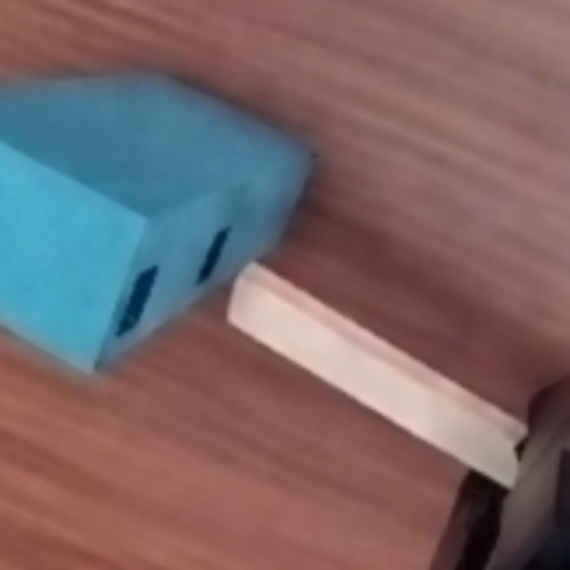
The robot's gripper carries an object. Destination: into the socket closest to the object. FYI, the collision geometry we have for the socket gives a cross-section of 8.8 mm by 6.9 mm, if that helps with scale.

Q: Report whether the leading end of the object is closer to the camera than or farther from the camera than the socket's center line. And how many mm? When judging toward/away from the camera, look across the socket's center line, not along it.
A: Hard to tell from this view: somewhere between 9 mm closer and 1 mm farther. A closer look or another angle would help.
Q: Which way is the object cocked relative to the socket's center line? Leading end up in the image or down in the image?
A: up
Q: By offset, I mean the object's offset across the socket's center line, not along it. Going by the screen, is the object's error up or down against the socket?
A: The error is down on the screen.
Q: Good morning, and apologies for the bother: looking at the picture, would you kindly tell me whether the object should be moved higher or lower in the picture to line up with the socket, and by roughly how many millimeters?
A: Higher, by 3 mm
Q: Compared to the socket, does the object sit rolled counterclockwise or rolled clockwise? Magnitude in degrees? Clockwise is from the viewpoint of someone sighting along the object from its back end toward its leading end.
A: Unclear from this view: probably between 3° clockwise and 27° counterclockwise. I'd look again from closer, or from another side.
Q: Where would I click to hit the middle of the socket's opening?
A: (213, 255)
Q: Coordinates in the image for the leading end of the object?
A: (235, 287)
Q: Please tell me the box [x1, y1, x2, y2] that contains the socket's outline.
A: [195, 226, 229, 285]
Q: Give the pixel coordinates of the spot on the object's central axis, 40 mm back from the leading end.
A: (482, 434)
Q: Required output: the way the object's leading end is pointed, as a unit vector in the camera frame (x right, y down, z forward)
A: [-0.86, -0.51, -0.05]
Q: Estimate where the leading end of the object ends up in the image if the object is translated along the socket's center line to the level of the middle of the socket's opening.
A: (197, 268)
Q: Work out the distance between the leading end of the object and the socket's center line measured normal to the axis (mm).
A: 6 mm
